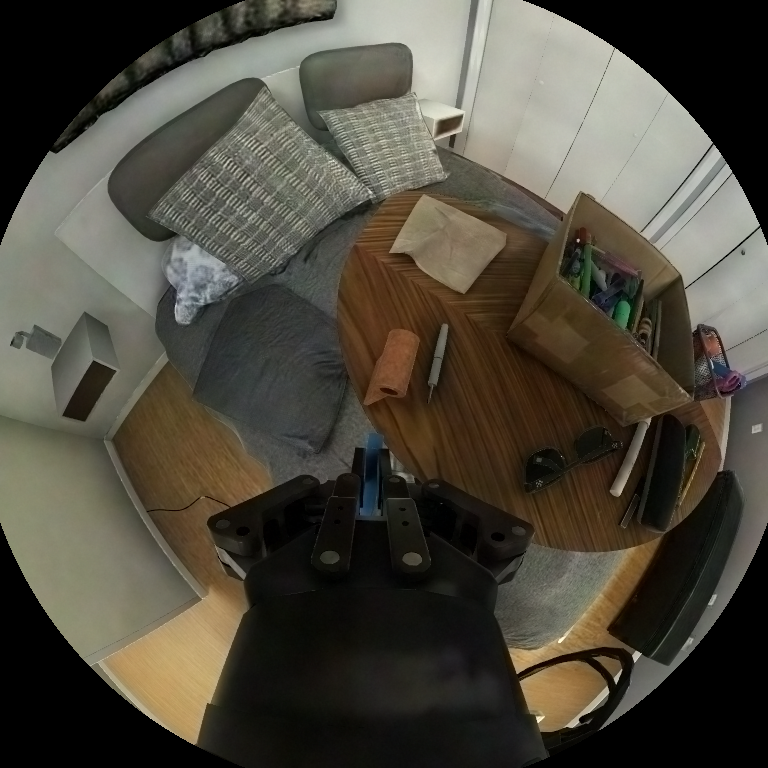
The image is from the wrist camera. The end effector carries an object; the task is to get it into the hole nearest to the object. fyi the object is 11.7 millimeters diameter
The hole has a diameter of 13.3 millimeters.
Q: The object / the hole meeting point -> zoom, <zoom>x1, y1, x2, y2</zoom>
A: <zoom>260, 370, 430, 540</zoom>
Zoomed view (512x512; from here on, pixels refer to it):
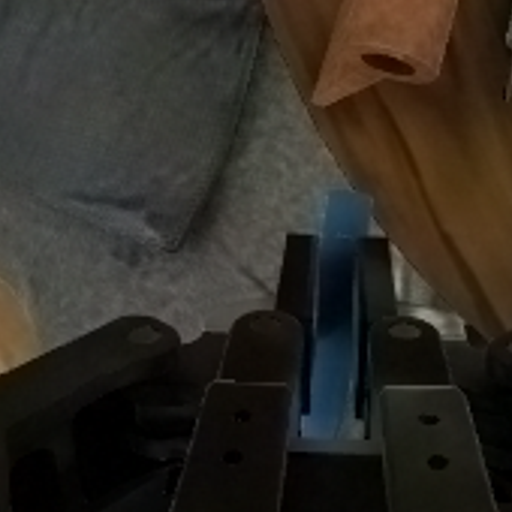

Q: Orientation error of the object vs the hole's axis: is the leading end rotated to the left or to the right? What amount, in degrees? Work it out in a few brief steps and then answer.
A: Leading end at [349, 195]
50 mm back along its center line: [322, 418]
If it were straight, that would be at [287, 409]
The difference has a component of 35.8 px to the right
At about 4.64 px/mm, that's 35.8 / 4.64 = 7.7 mm
Its tail end leans asin(7.7 / 50) = 9° that way, so its leading end points to the left
Final answer: left, 9 degrees
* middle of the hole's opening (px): [388, 64]
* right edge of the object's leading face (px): [372, 198]
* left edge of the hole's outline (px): [360, 56]
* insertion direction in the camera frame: [0.27, -0.91, 0.31]
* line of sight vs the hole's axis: 73 degrees

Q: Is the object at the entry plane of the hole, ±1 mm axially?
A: no
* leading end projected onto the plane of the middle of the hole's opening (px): [387, 64]
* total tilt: 10 degrees
